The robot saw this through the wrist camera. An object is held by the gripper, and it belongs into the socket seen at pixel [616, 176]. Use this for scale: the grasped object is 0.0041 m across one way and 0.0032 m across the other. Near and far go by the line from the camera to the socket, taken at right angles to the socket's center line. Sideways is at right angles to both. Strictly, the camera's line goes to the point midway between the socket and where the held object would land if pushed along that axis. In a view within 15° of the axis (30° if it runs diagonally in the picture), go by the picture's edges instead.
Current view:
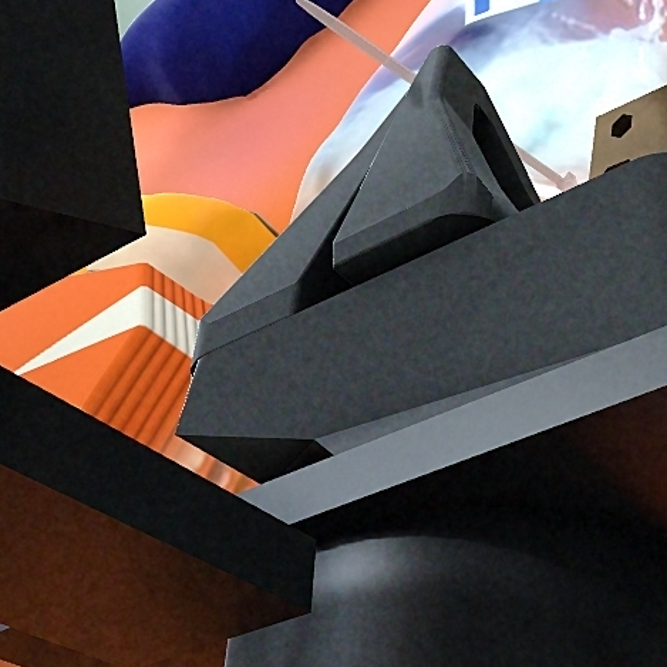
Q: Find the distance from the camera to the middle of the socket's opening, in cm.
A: 22.6 cm

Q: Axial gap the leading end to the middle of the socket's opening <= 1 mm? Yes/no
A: No

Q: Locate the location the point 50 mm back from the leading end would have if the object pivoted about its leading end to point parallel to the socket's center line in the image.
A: [405, 69]

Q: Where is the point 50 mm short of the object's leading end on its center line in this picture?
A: [459, 107]

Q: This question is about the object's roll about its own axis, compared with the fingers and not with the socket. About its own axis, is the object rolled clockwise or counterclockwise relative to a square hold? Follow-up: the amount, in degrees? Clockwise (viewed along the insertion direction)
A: Unclear from this view: probably between 13° clockwise and 17° counterclockwise. I'd look again from closer, or from another side.

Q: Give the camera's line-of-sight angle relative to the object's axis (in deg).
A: 30°

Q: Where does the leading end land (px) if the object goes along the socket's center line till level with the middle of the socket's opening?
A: [583, 194]

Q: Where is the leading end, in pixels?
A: [569, 184]

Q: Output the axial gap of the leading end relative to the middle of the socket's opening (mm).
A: 4.7 mm

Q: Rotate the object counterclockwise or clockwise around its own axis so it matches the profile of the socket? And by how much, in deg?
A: Hard to tell from this view: probably between 30° clockwise and 1° counterclockwise. A closer look or another angle would help.

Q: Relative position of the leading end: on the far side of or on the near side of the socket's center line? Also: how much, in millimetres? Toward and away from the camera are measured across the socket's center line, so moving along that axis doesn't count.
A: Far side, 6.2 mm

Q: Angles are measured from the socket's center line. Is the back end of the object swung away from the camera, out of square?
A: No

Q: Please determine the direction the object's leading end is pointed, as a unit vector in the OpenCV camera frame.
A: [0.48, 0.31, 0.82]
